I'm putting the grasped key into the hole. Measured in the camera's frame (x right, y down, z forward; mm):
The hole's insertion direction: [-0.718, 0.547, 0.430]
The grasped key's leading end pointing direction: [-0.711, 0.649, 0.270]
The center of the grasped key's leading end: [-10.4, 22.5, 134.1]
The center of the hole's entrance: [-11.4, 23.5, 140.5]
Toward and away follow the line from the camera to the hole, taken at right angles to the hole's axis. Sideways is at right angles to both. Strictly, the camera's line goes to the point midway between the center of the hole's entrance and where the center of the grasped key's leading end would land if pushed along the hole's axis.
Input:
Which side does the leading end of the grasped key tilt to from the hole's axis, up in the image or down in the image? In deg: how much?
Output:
Down, 6 deg
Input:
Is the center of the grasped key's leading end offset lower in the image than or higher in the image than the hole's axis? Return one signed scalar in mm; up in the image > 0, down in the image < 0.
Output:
-0.4
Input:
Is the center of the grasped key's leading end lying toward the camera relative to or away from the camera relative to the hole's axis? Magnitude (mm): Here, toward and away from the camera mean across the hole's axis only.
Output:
Toward, 5.2 mm
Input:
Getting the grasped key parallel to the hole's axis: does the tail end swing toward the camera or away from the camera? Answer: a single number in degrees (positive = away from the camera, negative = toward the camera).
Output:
-9
